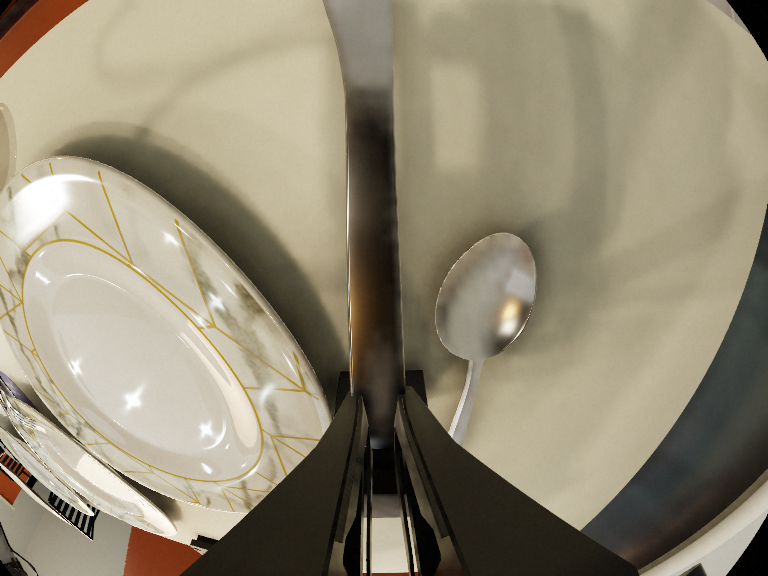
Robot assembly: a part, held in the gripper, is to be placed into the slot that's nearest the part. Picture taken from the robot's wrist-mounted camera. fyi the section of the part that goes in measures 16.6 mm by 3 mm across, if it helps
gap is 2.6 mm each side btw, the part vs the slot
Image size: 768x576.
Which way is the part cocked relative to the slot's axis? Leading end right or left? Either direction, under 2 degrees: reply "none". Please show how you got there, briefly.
Leading end at x=380, y=445
50 mm back along its center line: x=374, y=319
If it were straight, that would be at x=374, y=324
The difference has a component of 0.7 px left
At about 4.13 px/mm, that's 0.7 / 4.13 = 0.2 mm
Its rear end leans asin(0.2 / 50) = 0° that way
=> none
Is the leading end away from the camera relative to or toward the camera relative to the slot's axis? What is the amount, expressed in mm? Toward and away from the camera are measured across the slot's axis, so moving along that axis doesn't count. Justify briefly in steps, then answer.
Leading end at x=380, y=445, slot at x=386, y=459
Gap along the axis ≈ 3.1 mm
Pushed straight in, it lands at x=381, y=450
Its miss has a component of 9.2 px away from the camera
Scale that way ≈ 2.37 px/mm
Offset = 9.2 / 2.37 = 3.9 mm
=> away, 3.9 mm
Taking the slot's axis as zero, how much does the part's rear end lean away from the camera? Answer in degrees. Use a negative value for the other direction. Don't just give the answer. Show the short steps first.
If it were straight, the part would be seen about 34° from end-on
It's seen about 37° from end-on
Its rear end leans 37 - 34 = 3° away from the camera, so its leading end points toward the camera
=> +3
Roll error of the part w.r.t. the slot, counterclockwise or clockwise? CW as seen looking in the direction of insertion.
counterclockwise
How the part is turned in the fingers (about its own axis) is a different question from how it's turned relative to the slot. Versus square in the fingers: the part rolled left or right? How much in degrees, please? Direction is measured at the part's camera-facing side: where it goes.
left, 1 degree
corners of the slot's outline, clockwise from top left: x=354, y=450, x=418, y=449, x=420, y=468, x=353, y=469
